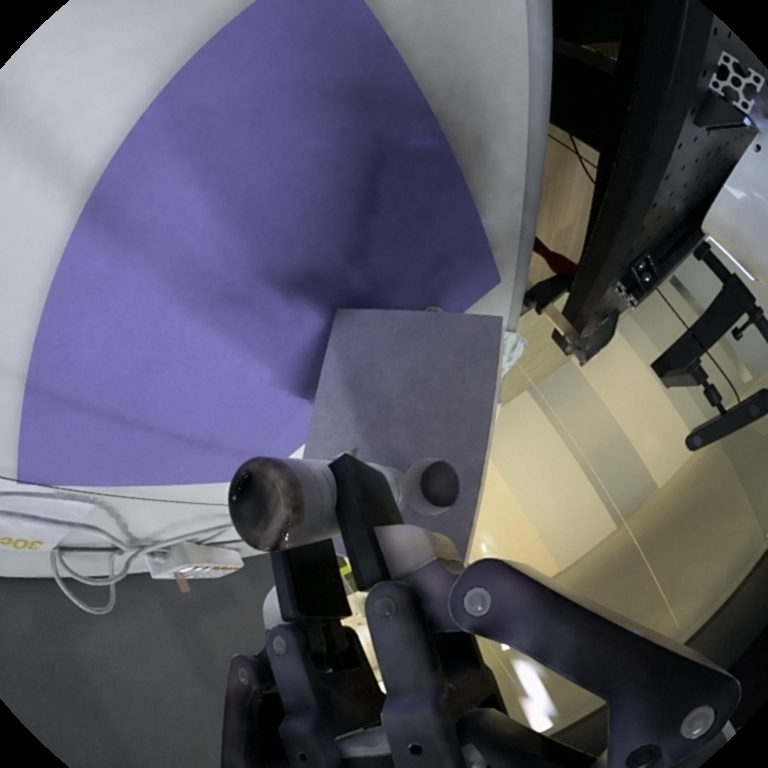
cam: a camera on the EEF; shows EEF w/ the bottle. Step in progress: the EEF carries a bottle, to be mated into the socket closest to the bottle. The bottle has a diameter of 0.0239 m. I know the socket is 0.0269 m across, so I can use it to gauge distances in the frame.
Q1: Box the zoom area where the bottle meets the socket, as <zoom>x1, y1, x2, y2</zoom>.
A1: <zoom>220, 350, 510, 640</zoom>
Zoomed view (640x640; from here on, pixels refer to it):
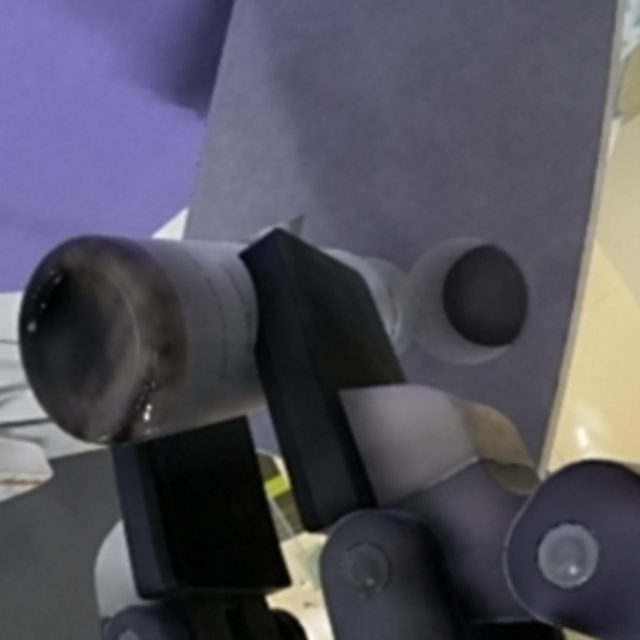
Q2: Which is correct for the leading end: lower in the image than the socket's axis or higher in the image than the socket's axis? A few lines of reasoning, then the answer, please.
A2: Leading end at (370, 311), socket at (464, 301)
Gap along the axis ≈ 15.3 mm
Pushed straight in, it lands at (393, 308)
Its miss has a component of 6.6 px toward the bottom of the picture
Scale that way ≈ 4.68 px/mm
Offset = 6.6 / 4.68 = 1.4 mm
Answer: lower
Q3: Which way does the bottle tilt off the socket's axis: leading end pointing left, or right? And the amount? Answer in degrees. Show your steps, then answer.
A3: Leading end at (370, 311)
50 mm back along its center line: (224, 329)
If it were straight, that would be at (251, 325)
The difference has a component of 27.5 px left
At about 6.49 px/mm, that's 27.5 / 6.49 = 4.2 mm
Its tail end leans asin(4.2 / 50) = 5° that way, so its leading end points right
Answer: 5 degrees right
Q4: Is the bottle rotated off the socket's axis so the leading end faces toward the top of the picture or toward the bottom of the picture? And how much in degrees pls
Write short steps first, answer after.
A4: Leading end at (370, 311)
50 mm back along its center line: (224, 329)
If it were straight, that would be at (251, 325)
The difference has a component of 5.6 px toward the bottom of the picture
At about 7.26 px/mm, that's 5.6 / 7.26 = 0.8 mm
Its tail end leans asin(0.8 / 50) = 1° that way, so its leading end points toward the top of the picture
Answer: 1 degree up
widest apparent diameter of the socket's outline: 127 px
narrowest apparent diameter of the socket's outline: 125 px
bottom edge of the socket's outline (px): (464, 364)
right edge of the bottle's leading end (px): (421, 311)
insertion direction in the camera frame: [0.33, 0.25, 0.91]
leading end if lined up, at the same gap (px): (448, 304)
